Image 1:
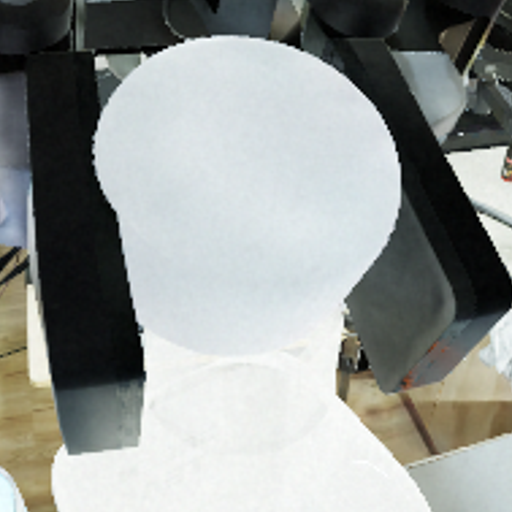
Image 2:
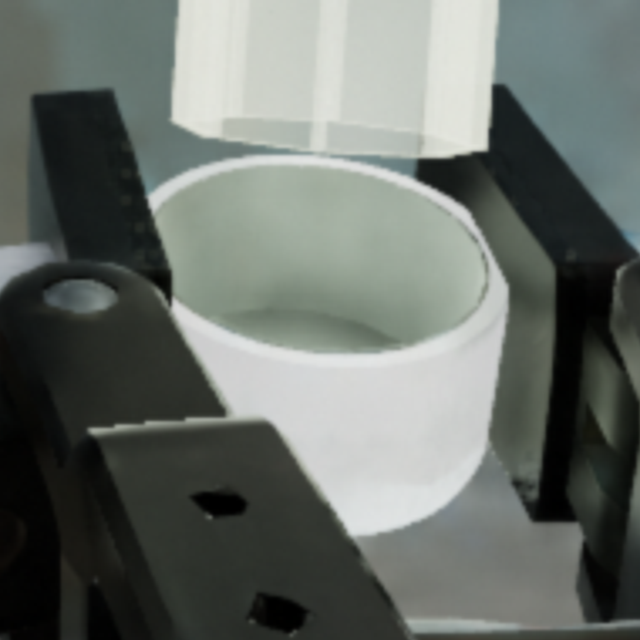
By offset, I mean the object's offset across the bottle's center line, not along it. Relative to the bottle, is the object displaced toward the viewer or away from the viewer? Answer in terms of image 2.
Toward the viewer

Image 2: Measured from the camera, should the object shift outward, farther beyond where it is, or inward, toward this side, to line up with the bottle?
Outward

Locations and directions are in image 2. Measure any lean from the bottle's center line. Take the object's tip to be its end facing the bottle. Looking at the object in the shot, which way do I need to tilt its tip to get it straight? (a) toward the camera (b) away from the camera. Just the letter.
b

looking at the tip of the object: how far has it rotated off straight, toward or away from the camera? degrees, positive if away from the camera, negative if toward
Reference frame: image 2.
-23°
